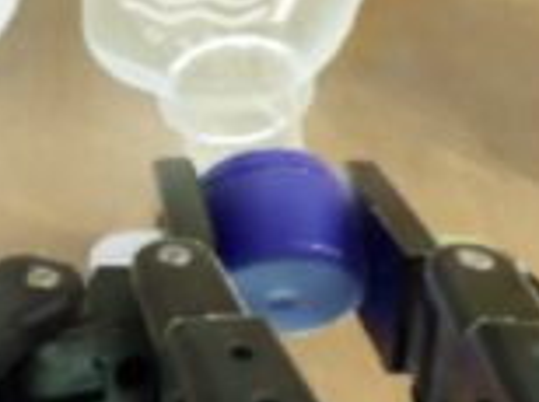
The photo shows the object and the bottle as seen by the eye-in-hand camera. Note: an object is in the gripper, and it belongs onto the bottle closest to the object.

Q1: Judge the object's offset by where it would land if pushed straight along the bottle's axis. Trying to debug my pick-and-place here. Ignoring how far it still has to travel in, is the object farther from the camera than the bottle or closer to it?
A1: Closer
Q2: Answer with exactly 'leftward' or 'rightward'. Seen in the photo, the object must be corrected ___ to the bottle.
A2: leftward
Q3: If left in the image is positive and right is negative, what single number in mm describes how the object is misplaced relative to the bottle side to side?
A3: -2.8 mm
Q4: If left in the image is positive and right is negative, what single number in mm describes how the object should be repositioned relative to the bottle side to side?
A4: +2.8 mm
